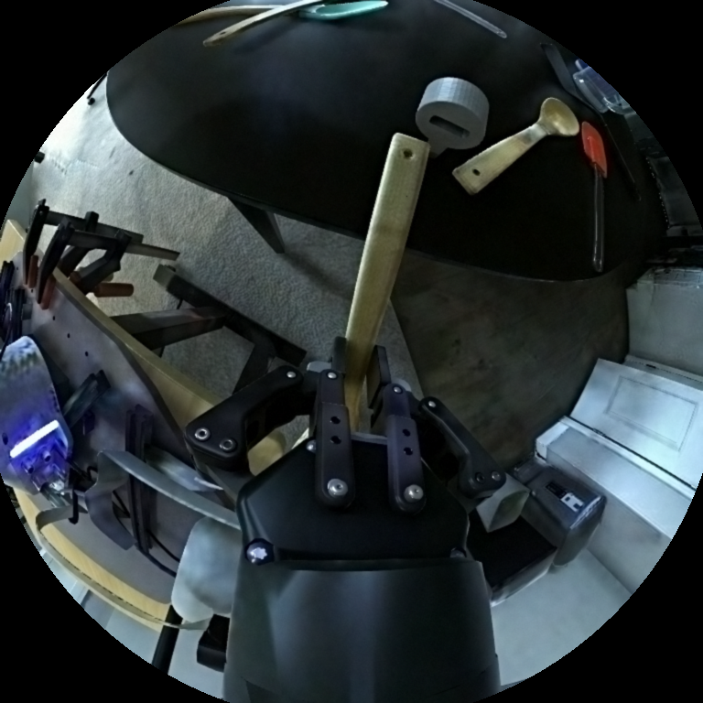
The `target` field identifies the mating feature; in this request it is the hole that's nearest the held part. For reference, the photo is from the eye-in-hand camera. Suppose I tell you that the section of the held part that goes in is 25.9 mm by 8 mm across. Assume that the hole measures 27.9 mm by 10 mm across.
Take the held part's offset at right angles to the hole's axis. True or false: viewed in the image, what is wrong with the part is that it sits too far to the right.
False

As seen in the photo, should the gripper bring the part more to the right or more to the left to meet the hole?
It should bring it more to the right.

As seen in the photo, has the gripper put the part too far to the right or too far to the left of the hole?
It has put it too far to the left.

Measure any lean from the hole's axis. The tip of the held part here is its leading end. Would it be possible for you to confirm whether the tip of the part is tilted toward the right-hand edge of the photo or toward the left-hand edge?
It is tilted toward the left-hand edge.

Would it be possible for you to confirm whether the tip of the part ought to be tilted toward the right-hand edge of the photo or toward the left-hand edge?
It ought to be tilted toward the right-hand edge.

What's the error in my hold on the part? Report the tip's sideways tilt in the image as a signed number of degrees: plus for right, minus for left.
-3°

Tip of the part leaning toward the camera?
Yes

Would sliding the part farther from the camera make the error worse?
Yes

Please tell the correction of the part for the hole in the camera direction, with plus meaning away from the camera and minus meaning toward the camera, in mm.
-11 mm
